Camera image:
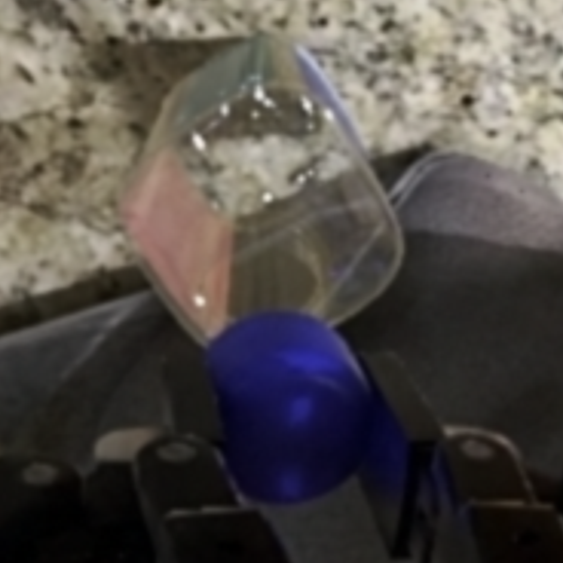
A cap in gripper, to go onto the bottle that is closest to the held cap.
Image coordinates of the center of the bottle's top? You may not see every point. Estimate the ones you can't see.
(261, 306)

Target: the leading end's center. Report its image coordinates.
(274, 388)

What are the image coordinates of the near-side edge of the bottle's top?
(260, 246)

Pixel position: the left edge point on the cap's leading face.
(190, 393)

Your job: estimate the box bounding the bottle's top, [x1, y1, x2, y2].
[197, 247, 324, 363]

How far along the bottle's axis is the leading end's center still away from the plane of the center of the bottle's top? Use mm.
19 mm

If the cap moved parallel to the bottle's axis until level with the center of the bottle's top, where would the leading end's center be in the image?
(273, 344)

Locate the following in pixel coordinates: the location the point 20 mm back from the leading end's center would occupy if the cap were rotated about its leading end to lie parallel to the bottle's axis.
(274, 444)

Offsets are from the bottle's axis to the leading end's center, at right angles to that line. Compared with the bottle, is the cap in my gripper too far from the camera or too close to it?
It's too far from the camera.

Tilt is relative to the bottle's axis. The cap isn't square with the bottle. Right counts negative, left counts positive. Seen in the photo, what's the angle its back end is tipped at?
-9°

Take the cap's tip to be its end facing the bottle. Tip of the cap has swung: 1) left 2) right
1
